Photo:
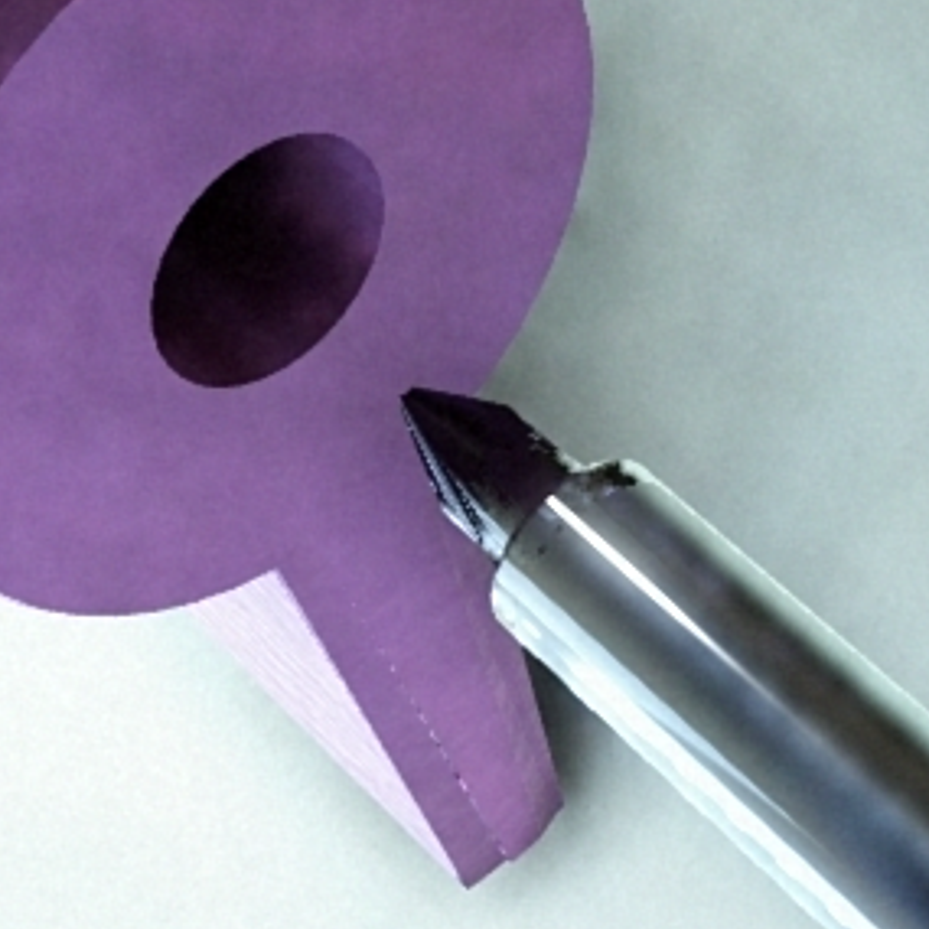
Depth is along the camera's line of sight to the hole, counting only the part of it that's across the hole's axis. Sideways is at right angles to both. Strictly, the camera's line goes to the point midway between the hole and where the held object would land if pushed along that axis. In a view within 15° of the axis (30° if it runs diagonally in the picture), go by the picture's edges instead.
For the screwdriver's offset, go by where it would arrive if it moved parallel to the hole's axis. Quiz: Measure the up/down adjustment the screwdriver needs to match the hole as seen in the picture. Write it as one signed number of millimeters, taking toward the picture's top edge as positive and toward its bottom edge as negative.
+1 mm
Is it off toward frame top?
No
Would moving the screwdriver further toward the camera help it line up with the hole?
Yes
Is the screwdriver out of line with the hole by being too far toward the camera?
No
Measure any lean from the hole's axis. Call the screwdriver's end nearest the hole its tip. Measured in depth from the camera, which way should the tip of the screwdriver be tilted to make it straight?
Away from the camera
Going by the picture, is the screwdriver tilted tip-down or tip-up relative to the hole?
tip-up
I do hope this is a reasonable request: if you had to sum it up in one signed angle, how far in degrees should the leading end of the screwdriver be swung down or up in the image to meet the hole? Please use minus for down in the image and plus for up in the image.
-1.9°
